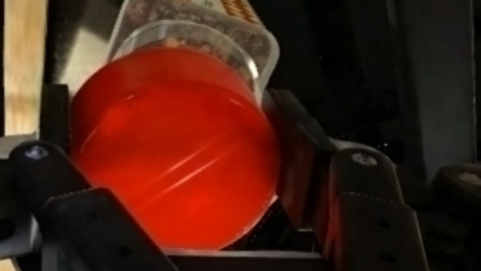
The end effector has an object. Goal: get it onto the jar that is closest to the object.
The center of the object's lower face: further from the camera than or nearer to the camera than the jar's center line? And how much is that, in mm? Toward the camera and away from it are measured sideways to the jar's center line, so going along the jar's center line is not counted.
1 mm further
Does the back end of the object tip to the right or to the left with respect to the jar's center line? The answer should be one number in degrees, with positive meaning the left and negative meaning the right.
-10
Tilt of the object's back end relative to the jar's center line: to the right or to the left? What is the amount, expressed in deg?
10 deg right
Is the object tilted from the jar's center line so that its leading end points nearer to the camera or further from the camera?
nearer
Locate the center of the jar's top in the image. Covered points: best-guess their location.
[178, 117]
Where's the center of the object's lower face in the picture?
[160, 137]
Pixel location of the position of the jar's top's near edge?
[180, 37]
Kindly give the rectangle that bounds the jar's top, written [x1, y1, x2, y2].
[97, 37, 264, 191]
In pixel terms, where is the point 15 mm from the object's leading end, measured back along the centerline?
[169, 166]
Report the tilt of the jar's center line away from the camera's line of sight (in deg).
21
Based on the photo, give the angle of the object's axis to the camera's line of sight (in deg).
32
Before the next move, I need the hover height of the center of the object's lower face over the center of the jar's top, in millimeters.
14
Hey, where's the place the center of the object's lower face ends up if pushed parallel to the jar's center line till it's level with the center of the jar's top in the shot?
[161, 120]
